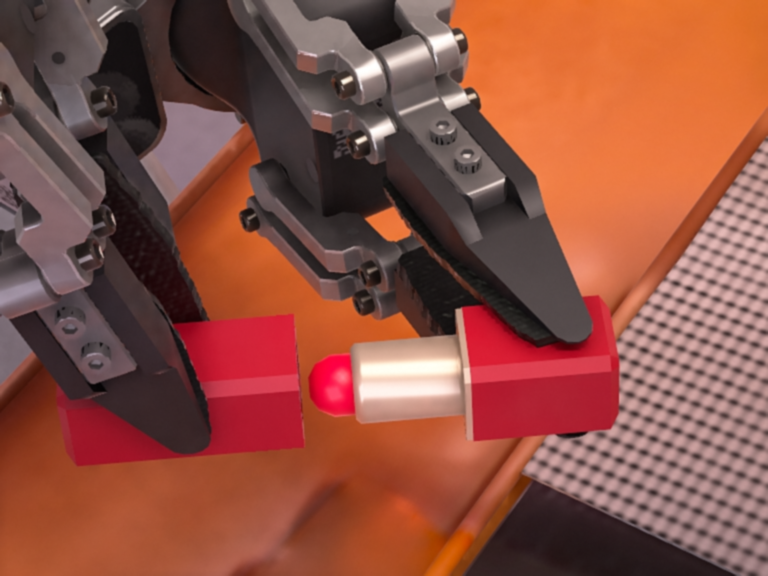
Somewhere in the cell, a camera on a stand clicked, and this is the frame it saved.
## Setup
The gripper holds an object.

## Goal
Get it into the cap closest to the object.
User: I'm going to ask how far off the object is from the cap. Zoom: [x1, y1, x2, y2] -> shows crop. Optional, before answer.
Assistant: [190, 190, 520, 520]
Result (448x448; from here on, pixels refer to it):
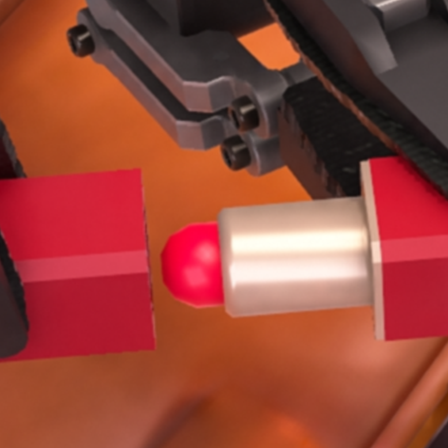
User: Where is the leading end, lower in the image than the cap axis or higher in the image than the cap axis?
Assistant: Lower
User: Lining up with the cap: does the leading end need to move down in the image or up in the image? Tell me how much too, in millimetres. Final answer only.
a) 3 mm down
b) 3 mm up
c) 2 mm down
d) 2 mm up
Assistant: d
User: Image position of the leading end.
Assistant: (161, 268)
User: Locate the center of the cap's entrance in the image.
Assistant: (148, 258)
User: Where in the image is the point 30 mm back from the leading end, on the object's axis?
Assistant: (371, 250)
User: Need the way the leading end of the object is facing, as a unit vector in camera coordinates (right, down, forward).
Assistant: [-1.00, 0.09, -0.02]
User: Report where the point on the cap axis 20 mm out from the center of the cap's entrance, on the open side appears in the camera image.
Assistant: (287, 247)
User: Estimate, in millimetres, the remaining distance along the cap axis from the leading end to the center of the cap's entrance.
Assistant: 2 mm
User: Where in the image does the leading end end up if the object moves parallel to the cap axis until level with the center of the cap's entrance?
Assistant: (148, 269)
